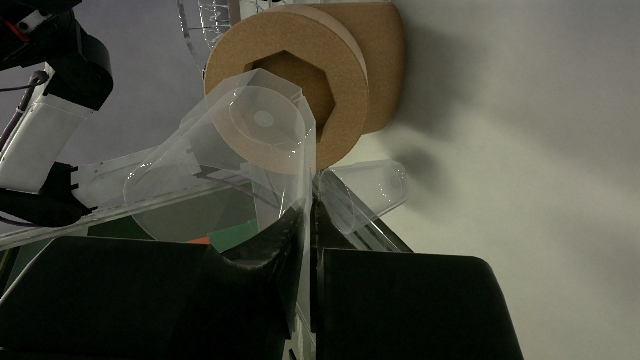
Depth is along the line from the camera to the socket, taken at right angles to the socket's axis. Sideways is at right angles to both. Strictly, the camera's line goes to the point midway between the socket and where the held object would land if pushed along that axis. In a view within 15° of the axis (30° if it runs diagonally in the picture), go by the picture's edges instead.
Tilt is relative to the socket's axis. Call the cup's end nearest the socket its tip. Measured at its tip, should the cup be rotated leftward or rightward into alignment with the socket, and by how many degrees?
Rightward, 6°

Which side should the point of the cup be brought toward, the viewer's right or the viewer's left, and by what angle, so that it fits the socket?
The viewer's right, 6°

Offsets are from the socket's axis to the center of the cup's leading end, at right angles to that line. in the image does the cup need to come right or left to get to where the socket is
right

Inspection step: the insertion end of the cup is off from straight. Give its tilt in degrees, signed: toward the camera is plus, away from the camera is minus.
10°

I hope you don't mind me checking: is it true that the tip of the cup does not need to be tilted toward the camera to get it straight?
Yes
